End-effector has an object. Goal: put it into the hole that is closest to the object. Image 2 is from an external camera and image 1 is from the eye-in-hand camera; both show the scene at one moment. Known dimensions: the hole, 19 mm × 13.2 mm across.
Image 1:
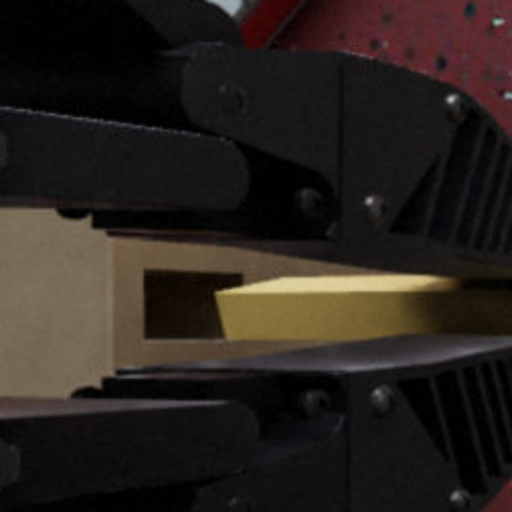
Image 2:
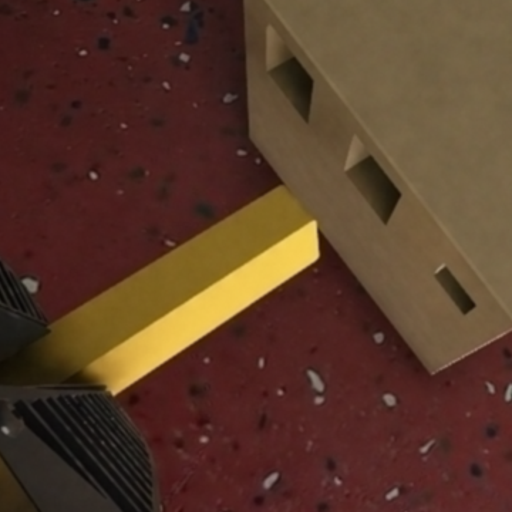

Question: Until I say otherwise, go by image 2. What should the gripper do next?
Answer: Tilt the object's rear end 3 deg farther from the camera, pivoting on its leading end. Twist it 13 deg clockwise, as seen from its rear end. Then guide it straight in.
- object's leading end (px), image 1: (255, 307)
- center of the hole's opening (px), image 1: (196, 306)
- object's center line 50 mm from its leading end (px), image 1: (494, 305)
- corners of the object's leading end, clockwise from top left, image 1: (211, 293), (285, 277), (294, 320), (222, 339)
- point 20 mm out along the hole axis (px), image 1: (290, 305)
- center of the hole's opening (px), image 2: (370, 182)
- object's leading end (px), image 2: (302, 221)
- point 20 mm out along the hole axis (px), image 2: (275, 244)
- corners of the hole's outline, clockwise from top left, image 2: (354, 132), (401, 194), (385, 225), (343, 171)
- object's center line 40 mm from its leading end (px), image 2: (76, 366)
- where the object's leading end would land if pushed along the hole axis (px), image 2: (370, 177)
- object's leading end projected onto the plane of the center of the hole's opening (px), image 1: (187, 308)
